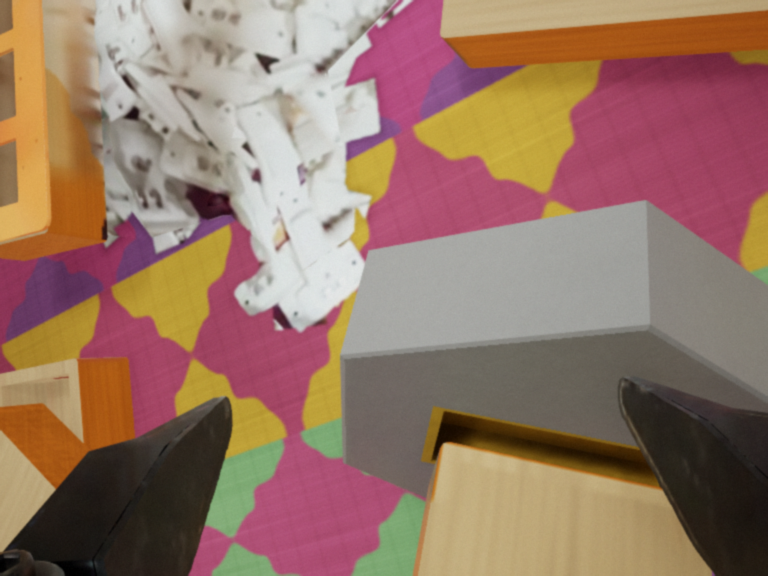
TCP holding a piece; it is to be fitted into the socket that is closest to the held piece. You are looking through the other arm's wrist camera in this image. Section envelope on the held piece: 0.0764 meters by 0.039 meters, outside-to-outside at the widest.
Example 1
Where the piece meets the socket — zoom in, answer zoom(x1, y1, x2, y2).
zoom(298, 106, 768, 576)
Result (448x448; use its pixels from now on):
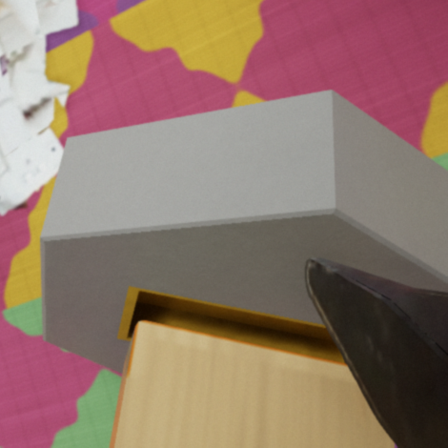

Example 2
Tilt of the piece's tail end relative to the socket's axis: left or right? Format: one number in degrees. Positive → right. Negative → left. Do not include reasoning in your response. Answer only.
-1

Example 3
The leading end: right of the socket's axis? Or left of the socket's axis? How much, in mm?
0 mm

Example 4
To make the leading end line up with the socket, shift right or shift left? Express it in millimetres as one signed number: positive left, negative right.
0

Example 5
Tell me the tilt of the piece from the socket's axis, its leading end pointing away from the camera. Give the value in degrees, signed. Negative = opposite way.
-3

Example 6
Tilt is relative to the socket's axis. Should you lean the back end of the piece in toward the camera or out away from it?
toward

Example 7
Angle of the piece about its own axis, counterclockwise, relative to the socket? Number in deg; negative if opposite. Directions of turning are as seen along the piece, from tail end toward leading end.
0
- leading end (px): [246, 363]
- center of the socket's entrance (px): [248, 340]
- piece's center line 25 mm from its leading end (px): [240, 443]
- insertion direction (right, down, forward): [0.20, -0.80, 0.57]
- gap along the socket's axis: 8 mm
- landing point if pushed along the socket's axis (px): [247, 339]
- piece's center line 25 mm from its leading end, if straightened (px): [242, 442]
